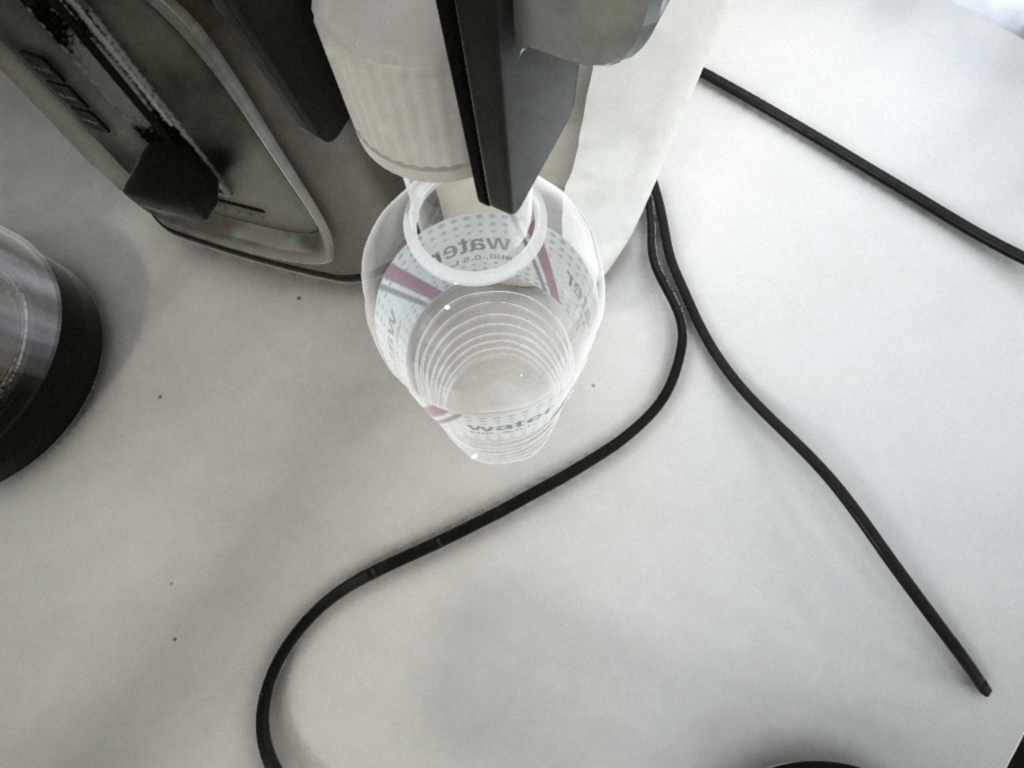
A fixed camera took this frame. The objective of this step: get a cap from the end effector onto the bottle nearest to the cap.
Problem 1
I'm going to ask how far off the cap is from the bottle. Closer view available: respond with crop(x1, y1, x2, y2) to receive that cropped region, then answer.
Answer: crop(300, 0, 600, 300)
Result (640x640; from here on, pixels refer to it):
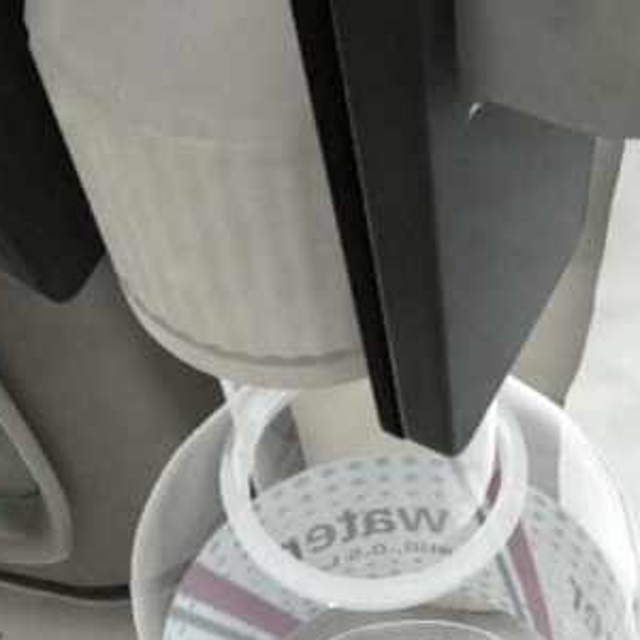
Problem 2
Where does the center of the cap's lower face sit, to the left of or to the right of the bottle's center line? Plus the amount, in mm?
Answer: left, 3.0 mm
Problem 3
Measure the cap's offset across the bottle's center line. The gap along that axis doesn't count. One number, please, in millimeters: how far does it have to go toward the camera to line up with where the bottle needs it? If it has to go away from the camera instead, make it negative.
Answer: +5.7 mm
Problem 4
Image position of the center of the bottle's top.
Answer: (357, 331)
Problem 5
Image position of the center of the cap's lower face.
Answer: (301, 236)
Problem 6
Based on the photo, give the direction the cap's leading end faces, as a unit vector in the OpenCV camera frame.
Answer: [0.00, 0.29, 0.96]
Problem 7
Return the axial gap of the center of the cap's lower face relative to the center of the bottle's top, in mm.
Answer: 3.7 mm
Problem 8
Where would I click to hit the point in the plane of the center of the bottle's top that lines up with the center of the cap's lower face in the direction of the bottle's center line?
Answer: (308, 277)
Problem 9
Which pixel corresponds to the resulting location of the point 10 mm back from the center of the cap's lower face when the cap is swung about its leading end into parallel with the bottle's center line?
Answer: (277, 104)
